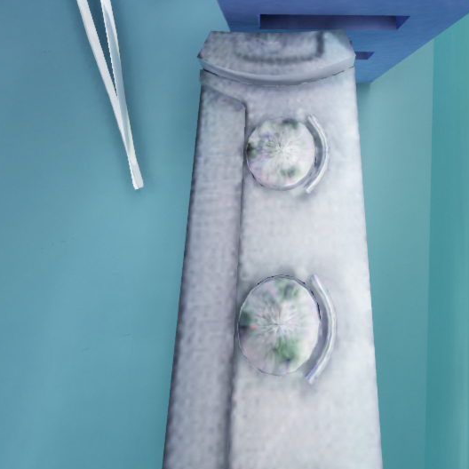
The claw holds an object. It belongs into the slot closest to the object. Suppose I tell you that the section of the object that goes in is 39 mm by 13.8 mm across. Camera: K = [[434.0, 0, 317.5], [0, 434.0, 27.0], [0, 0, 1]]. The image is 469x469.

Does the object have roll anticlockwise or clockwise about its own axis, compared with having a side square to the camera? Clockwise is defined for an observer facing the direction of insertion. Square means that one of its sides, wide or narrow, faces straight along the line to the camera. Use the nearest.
anticlockwise

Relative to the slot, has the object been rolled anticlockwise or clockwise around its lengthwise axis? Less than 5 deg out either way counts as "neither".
neither

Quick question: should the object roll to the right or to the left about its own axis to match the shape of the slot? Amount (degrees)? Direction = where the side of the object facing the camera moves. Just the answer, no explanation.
right, 3 deg

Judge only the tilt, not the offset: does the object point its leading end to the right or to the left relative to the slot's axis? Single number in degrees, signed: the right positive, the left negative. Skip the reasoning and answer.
0

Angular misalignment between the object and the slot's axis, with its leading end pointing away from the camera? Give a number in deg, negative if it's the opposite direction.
12

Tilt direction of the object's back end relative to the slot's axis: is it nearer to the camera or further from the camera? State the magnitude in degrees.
nearer, 12 deg
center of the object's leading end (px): (278, 41)
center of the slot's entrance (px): (331, 22)
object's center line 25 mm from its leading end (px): (277, 135)
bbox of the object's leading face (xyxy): [206, 28, 350, 53]
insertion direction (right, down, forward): [-0.01, -0.96, 0.26]
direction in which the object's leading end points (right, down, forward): [-0.03, -0.89, 0.46]
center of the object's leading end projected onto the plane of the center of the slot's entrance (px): (279, 22)
